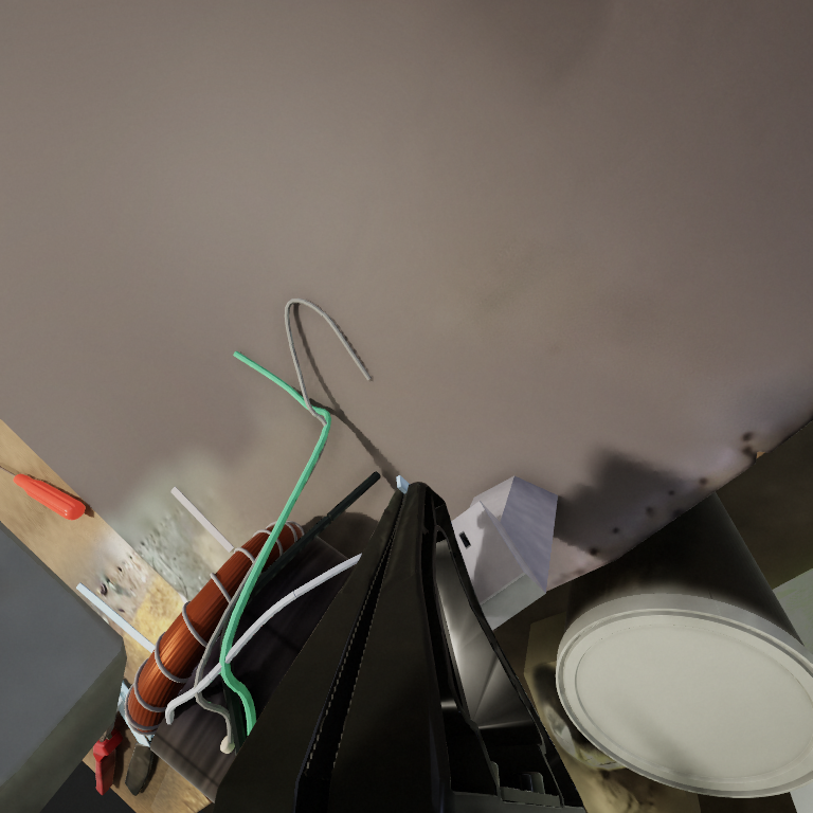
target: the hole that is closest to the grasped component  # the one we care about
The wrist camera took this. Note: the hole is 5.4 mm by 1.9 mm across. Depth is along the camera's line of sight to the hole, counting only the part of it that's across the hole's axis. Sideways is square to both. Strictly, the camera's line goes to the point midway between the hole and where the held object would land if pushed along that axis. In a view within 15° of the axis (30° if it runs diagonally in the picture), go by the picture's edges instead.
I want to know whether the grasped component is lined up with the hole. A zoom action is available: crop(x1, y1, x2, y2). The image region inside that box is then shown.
crop(400, 490, 510, 600)
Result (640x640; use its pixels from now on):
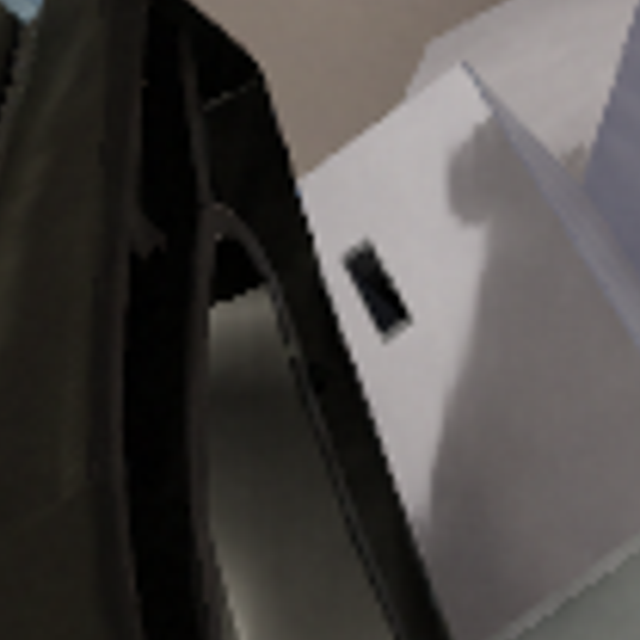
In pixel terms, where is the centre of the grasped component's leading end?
(300, 229)
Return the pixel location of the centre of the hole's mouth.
(376, 289)
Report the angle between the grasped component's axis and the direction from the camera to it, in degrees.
39
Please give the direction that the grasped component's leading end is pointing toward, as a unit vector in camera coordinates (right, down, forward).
[0.54, 0.60, 0.59]
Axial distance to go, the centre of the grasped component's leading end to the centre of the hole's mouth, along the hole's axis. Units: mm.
9.0 mm
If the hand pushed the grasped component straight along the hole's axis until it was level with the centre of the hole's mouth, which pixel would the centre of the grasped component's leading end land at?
(375, 297)
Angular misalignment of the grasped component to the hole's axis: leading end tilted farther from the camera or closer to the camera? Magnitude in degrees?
Can't tell exactly from this view: somewhere between 6 deg closer and 22 deg farther. A closer look or another angle would help.
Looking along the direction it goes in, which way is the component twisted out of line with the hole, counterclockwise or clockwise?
It's twisted 12° clockwise out of line.
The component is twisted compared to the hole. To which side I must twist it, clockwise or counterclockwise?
Counterclockwise
